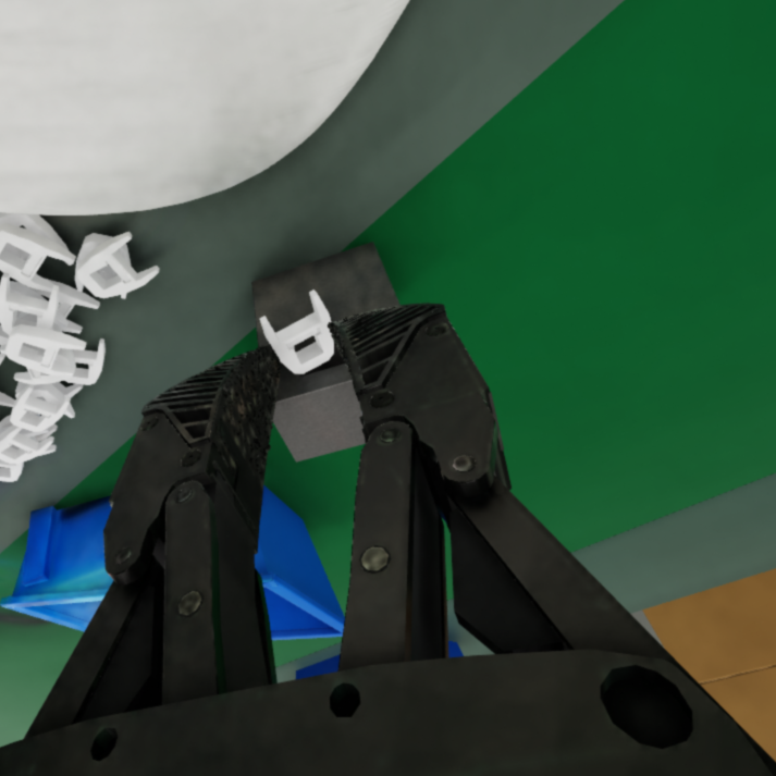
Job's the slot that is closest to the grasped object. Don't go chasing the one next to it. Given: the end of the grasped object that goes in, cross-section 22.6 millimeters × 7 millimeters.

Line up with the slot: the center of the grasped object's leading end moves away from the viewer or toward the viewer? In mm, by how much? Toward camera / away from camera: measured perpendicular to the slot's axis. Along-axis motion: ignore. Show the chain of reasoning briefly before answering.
Leading end at (312, 362), slot at (326, 359)
Gap along the axis ≈ 1.5 mm
Pushed straight in, it lands at (313, 364)
Its miss has a component of 0.3 px toward the viewer
Scale that way ≈ 1.9 px/mm
Offset = 0.3 / 1.9 = 0.2 mm
Final answer: 0.2 mm away
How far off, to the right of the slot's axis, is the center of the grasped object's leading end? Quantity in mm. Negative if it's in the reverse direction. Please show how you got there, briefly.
Leading end at (312, 362), slot at (326, 359)
Gap along the axis ≈ 1.5 mm
Pushed straight in, it lands at (313, 364)
Its miss has a component of 13.5 px to the left
Scale that way ≈ 2.63 px/mm
Offset = 13.5 / 2.63 = 5.1 mm
Final answer: -5.1
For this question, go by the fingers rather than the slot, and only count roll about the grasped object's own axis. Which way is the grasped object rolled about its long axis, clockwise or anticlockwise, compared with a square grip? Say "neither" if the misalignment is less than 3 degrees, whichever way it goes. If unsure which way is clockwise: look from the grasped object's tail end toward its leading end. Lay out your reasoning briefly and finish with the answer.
Across its leading end, its midline runs from (295, 371) to (329, 353)
Square in the fingers, that would run from (294, 367) to (331, 356)
So it's rolled about 15° anticlockwise
Final answer: anticlockwise
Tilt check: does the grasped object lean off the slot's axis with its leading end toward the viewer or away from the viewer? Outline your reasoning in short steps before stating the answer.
Leading end at (312, 362)
20 mm back along its center line: (298, 328)
If it were straight, that would be at (297, 325)
The difference has a component of 2.5 px toward the viewer
At about 1.9 px/mm, that's 2.5 / 1.9 = 1.3 mm
Its tail end leans asin(1.3 / 20) = 4° that way, so its leading end points away from the viewer
Final answer: away
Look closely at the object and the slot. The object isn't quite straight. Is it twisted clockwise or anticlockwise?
anticlockwise
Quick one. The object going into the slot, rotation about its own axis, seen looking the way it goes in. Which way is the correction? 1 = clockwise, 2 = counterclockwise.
1
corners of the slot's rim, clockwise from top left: (293, 359), (355, 340), (361, 358), (296, 377)
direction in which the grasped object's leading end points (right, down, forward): [0.30, 0.59, 0.75]
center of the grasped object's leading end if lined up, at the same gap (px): (325, 356)
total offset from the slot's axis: 5.1 mm
